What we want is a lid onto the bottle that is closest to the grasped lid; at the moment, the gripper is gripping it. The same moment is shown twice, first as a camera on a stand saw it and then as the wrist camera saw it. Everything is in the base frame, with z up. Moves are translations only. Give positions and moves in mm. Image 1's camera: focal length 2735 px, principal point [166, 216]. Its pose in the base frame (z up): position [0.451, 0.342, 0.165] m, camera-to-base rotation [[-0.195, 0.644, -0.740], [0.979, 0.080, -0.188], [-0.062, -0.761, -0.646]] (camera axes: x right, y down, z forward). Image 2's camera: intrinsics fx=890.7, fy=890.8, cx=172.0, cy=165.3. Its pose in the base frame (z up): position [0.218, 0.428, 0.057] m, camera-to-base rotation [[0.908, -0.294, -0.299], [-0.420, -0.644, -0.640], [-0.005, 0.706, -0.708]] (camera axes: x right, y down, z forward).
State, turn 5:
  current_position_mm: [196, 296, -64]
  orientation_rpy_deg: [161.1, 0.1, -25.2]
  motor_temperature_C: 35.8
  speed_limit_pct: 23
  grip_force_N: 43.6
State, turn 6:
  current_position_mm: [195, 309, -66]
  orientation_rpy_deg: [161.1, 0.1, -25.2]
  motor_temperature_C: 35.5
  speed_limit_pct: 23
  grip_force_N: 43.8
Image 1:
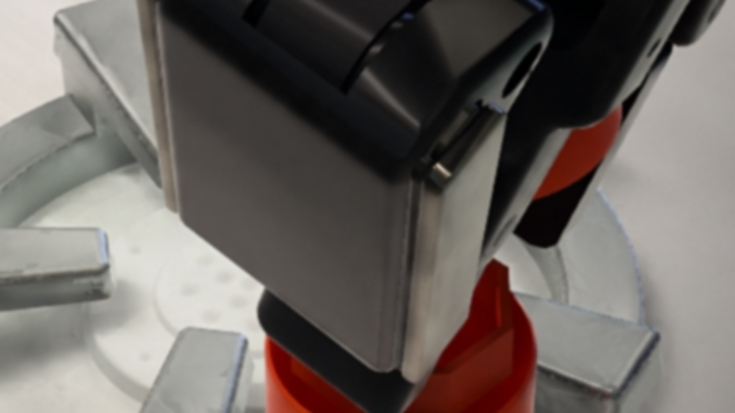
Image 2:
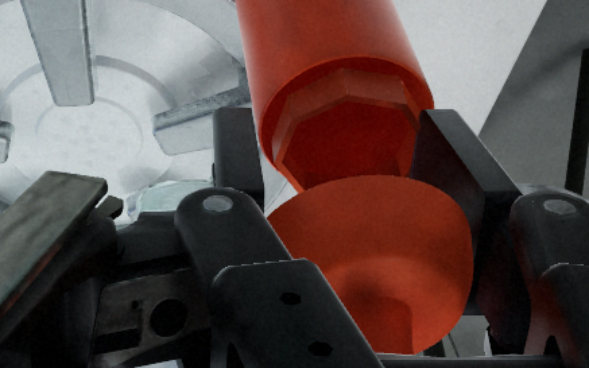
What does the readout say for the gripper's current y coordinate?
309 mm
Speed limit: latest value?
23%
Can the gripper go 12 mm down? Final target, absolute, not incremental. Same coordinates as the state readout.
[195, 309, -78]
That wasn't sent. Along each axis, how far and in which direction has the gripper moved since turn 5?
[-1, 13, -2]
